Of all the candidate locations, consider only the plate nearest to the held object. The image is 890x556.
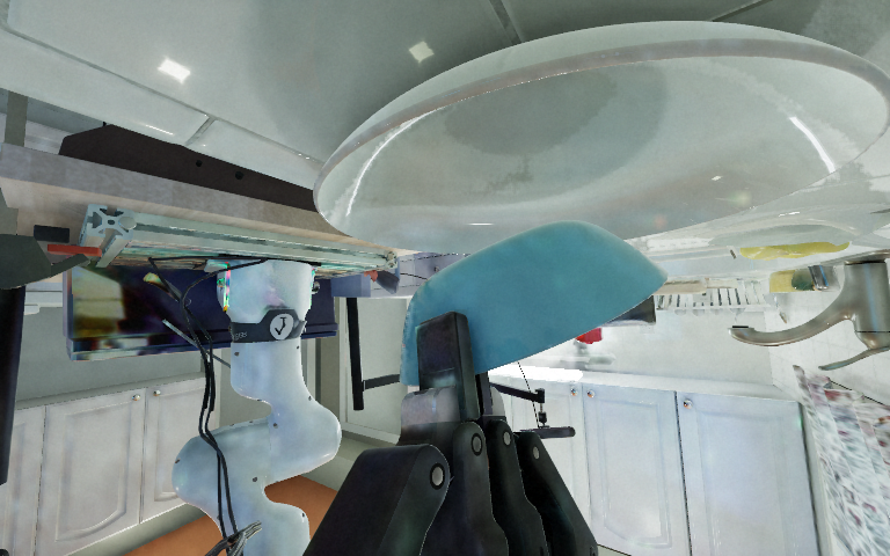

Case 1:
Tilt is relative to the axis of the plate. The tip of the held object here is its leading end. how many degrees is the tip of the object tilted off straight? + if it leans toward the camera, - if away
+6°
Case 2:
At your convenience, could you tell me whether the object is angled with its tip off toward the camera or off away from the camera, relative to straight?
Toward
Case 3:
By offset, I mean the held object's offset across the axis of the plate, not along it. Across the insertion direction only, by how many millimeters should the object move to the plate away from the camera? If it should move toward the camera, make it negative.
-9.1 mm
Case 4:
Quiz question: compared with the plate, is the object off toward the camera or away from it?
Away from it
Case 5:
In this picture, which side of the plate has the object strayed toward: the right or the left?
It has strayed toward the left.
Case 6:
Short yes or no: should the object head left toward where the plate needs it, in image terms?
No
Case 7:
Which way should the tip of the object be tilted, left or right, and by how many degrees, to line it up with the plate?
Right, 21 degrees
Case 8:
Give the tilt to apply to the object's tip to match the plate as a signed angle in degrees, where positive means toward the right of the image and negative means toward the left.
+21°
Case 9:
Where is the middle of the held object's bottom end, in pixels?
(488, 250)
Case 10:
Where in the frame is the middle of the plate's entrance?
(538, 218)
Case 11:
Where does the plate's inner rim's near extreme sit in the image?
(574, 71)
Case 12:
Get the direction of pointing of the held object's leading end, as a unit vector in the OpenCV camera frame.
[-0.40, -0.91, 0.07]
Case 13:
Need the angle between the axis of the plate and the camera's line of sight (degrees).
75 degrees
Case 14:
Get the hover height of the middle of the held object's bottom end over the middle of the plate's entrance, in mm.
13.8 mm
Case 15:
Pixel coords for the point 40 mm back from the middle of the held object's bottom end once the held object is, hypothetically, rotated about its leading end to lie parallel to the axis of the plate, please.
(492, 321)
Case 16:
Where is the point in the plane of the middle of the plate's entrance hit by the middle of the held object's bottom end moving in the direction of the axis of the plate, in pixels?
(487, 226)
